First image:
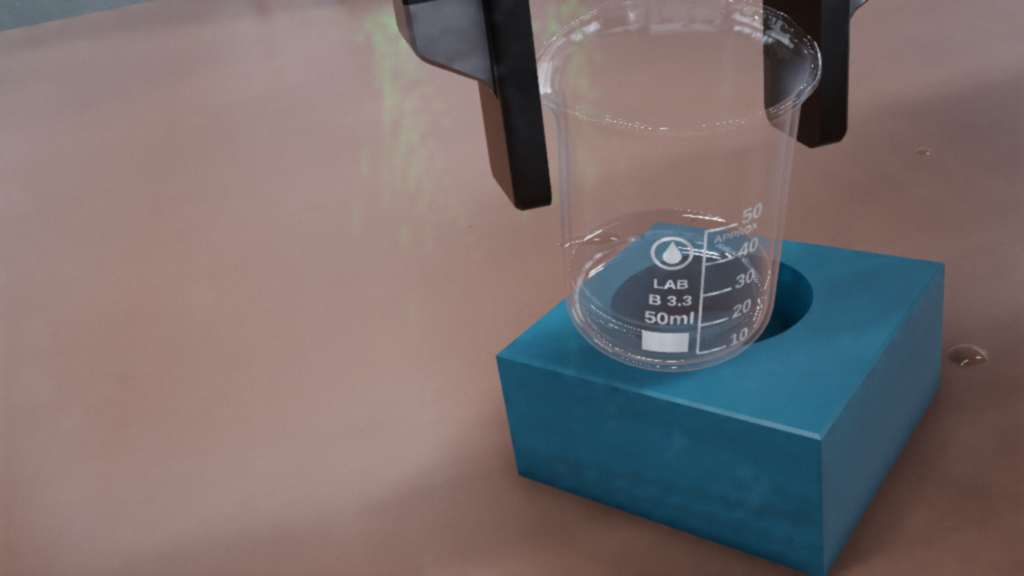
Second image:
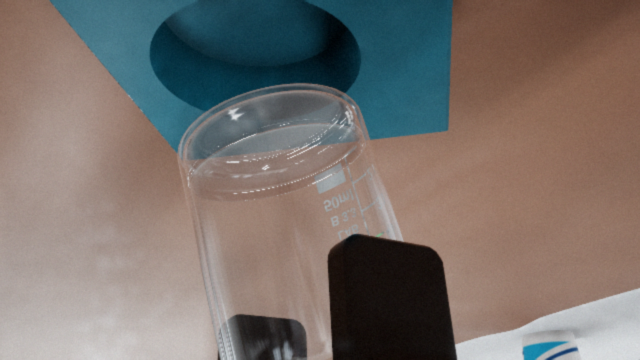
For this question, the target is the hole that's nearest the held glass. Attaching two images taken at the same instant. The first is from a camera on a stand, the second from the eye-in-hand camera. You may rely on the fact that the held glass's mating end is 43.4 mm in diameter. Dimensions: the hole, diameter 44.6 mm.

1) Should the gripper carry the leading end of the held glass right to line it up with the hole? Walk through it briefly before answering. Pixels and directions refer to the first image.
Leading end at [667, 307], hole at [709, 297]
Gap along the axis ≈ 5.2 mm
Pushed straight in, it lands at [669, 328]
Its miss has a component of 42.8 px left
Scale that way ≈ 4.61 px/mm
Offset = 42.8 / 4.61 = 9.3 mm
=> Yes

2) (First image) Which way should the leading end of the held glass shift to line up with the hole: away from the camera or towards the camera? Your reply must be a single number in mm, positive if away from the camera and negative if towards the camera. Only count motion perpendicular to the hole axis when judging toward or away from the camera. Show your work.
The first image: leading end at [667, 307], hole at [709, 297]
The second image: leading end at [267, 124], hole at [257, 66]
Let g be the gap along the axis, d the offset away from the first image's camera, and s the offset to the right in the first image
s ≈ -9.3 mm
In the first image it looks -1.5 mm out along the axis: 0.87 g + 0.48 d + 0.01 s = -1.5
In the second image it looks 13.3 mm out along the axis: 0.81 g - 0.41 d - 0.43 s = 13.3
Solving: g = 5.2 mm, d = -12.4 mm
=> 12.4

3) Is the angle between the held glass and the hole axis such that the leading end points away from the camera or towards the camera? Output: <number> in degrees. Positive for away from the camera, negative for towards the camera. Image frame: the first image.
14

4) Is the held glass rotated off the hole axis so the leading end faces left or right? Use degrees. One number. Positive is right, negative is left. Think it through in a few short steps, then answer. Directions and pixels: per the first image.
Leading end at [667, 307]
50 mm back along its center line: [676, 105]
If it were straight, that would be at [644, 80]
The difference has a component of 29.3 px right
At about 5.45 px/mm, that's 29.3 / 5.45 = 5.4 mm
Its tail end leans asin(5.4 / 50) = 6° that way, so its leading end points left
=> -6

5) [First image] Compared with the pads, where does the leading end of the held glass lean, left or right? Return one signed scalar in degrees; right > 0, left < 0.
1
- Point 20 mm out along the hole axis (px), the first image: [703, 216]
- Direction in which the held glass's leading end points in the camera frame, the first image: [0.07, 0.74, 0.66]
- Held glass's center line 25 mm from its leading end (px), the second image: [294, 224]
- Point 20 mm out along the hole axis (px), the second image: [255, 148]
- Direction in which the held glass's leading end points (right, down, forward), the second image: [-0.27, -0.91, 0.32]
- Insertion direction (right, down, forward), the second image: [-0.03, -0.90, 0.43]
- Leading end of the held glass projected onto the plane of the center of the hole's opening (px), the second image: [267, 105]
